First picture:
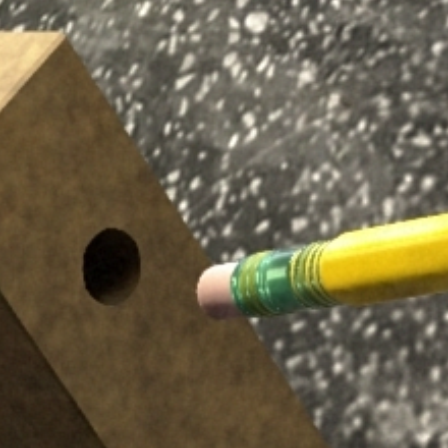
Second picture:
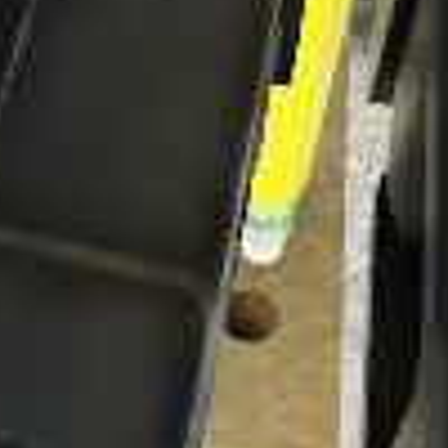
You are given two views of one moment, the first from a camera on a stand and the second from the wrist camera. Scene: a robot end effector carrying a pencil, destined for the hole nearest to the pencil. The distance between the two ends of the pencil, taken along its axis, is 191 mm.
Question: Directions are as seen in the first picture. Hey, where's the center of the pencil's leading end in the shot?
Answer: (216,293)
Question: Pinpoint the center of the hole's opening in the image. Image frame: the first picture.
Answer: (111,266)
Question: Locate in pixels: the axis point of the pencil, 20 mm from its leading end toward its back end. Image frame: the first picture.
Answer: (324,274)
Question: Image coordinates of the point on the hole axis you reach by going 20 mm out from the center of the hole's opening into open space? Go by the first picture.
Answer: (229,275)
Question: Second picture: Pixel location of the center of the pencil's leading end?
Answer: (261,245)
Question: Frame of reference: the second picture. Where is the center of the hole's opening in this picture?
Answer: (249,316)
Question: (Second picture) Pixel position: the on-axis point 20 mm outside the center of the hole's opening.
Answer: (263,247)
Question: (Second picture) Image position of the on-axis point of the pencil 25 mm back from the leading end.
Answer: (275,177)
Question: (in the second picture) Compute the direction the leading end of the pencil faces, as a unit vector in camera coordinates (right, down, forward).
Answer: [-0.09, 0.43, 0.90]
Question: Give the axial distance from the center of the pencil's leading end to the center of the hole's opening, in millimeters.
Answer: 15.7
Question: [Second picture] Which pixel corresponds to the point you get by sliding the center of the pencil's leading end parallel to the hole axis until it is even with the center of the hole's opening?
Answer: (250,298)
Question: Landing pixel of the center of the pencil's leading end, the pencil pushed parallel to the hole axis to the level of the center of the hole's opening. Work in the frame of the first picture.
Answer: (124,286)
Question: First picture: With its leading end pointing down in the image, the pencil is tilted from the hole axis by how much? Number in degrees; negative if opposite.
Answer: 9
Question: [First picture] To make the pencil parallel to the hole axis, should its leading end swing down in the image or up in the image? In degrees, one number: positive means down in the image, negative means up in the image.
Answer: -9
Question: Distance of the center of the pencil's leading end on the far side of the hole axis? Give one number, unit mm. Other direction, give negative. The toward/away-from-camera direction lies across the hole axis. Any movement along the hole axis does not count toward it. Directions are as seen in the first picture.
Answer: 2.2
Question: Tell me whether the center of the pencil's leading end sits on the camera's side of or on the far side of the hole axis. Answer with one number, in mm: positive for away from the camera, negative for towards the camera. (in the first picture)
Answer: 2.2
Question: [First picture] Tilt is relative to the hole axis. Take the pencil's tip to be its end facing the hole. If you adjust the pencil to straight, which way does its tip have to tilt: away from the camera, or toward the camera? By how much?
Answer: Toward the camera, 7 degrees
